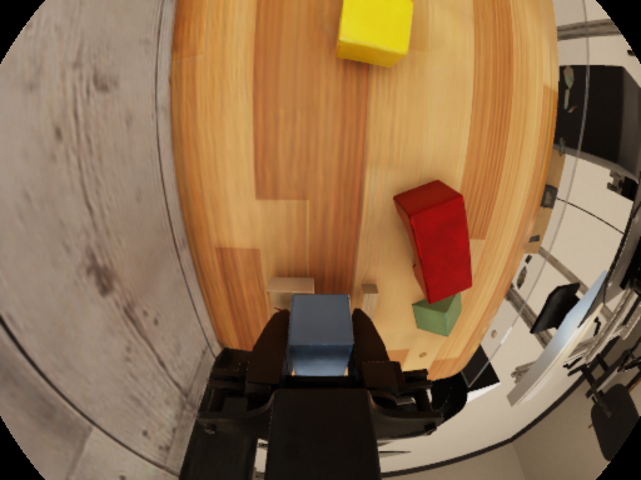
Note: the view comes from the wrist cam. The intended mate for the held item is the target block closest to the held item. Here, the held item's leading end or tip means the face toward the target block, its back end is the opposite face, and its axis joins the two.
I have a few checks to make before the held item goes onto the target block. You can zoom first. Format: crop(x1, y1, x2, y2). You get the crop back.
crop(220, 210, 450, 440)
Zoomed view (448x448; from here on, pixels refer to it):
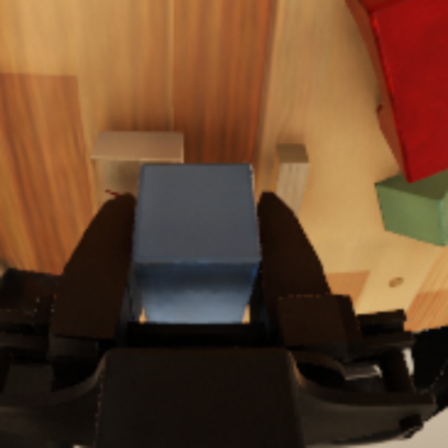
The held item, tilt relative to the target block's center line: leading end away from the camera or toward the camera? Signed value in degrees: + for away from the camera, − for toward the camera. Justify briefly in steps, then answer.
Leading end at (194, 218)
20 mm back along its center line: (194, 277)
If it were straight, that would be at (193, 268)
The difference has a component of 10.6 px away from the camera
At about 2.13 px/mm, that's 10.6 / 2.13 = 5.0 mm
Its back end leans asin(5.0 / 20) = 14° that way, so its leading end points toward the camera
=> -14
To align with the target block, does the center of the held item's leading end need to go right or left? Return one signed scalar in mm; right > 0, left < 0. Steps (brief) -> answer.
Leading end at (194, 218), target block at (141, 226)
Gap along the axis ≈ 10.9 mm
Pushed straight on, it lands at (194, 194)
Its miss has a component of 50.3 px right
Scale that way ≈ 3.02 px/mm
Offset = 50.3 / 3.02 = 16.7 mm
=> -16.7
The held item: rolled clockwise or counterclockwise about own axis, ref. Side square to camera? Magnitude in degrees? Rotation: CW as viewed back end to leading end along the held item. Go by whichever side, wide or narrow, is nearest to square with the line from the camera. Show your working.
Across its leading end, its midline runs from (145, 217) to (243, 217)
Square to the camera, that would run from (145, 217) to (243, 217)
So it's rolled about 0°
=> 0°
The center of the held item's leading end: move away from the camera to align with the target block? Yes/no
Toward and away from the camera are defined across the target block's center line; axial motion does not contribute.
Yes
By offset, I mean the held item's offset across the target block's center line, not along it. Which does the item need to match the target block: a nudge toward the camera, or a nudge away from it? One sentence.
It needs a nudge away from the camera.
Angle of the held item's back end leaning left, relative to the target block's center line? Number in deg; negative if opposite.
-1
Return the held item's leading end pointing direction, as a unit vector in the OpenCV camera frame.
[0.00, -0.66, 0.75]
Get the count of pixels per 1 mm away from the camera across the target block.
1.9
